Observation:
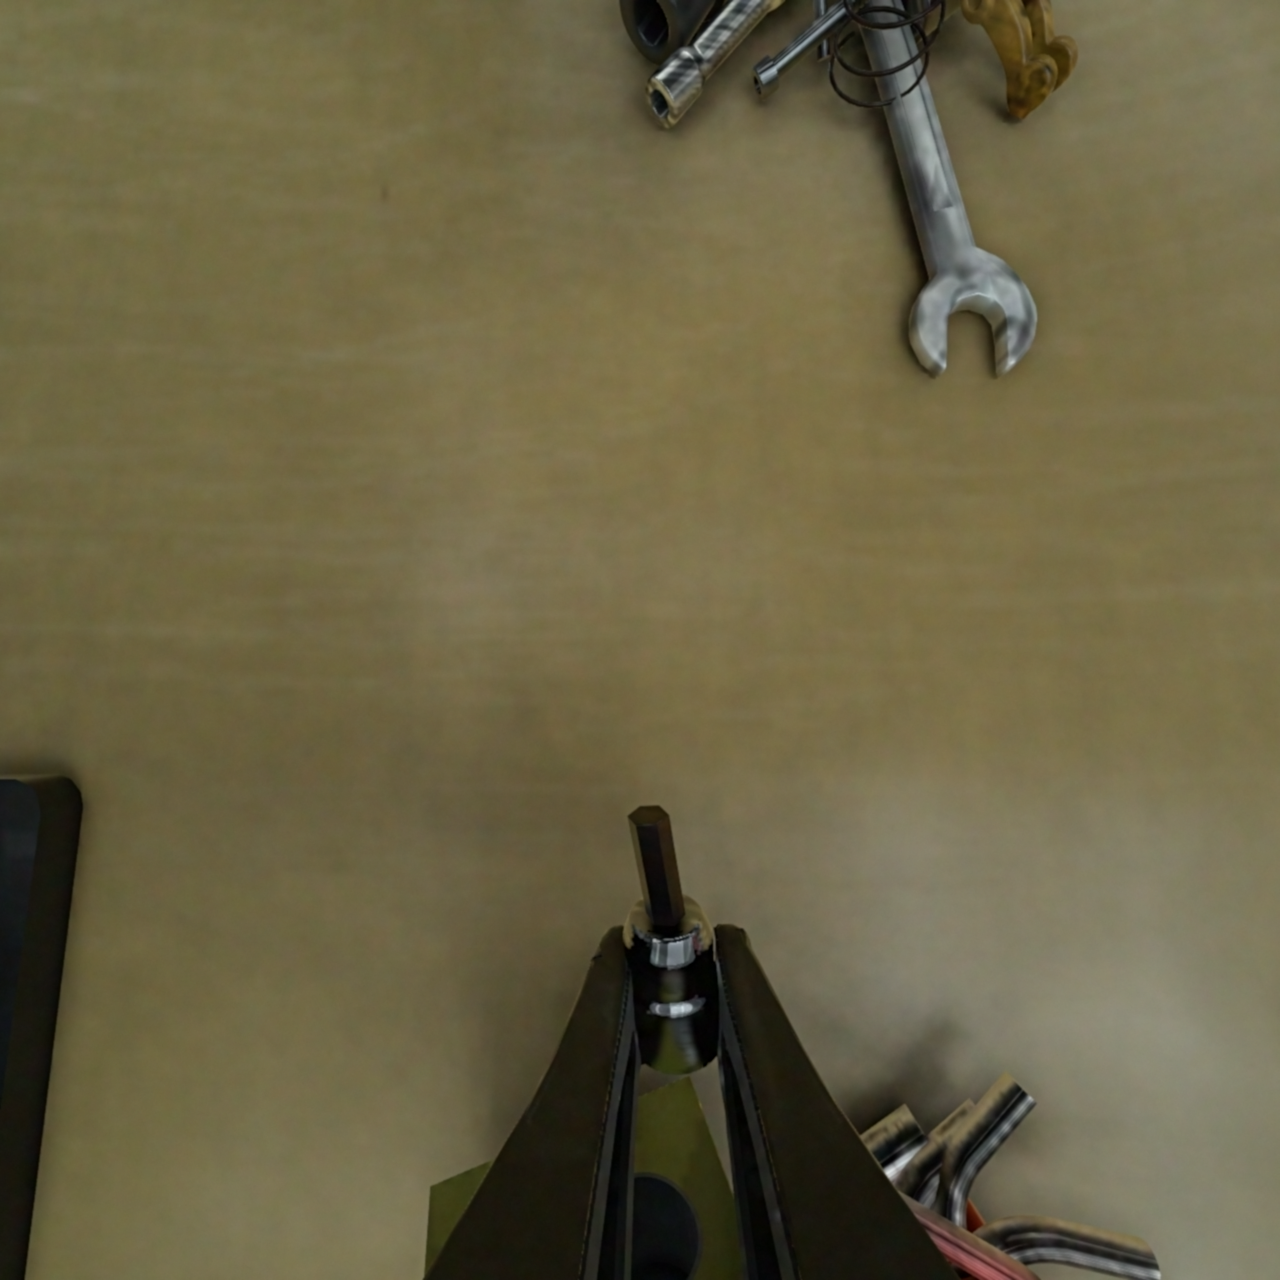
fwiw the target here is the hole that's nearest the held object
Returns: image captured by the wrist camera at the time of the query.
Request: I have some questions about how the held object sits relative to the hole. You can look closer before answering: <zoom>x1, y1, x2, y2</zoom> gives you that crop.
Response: <zoom>400, 580, 1100, 1280</zoom>
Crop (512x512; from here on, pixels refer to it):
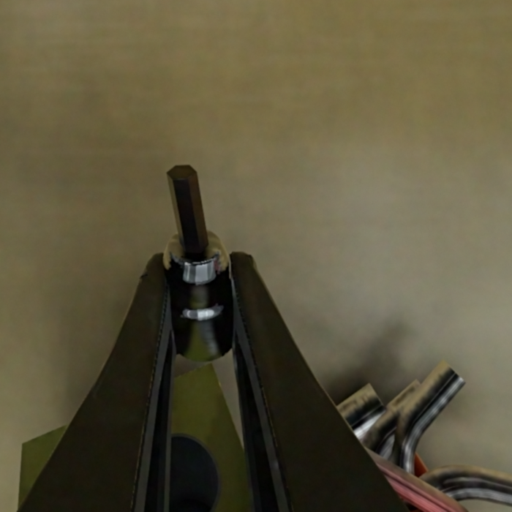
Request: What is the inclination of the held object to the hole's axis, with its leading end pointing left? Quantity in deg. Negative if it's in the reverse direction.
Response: 1
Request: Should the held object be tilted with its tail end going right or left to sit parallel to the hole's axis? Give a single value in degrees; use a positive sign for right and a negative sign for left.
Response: -1
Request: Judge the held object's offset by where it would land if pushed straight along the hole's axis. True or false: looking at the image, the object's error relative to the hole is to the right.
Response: True
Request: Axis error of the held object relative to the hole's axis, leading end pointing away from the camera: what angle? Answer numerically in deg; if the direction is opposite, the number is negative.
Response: -1
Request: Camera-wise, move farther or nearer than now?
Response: Nearer
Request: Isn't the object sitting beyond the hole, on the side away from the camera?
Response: Yes
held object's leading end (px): (201, 331)
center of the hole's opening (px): (180, 477)
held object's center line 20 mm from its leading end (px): (193, 264)
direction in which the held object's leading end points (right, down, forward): [0.10, 0.95, 0.29]
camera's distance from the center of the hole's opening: 13.2 cm
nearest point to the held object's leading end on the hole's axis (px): (163, 392)
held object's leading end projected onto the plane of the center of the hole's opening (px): (212, 412)
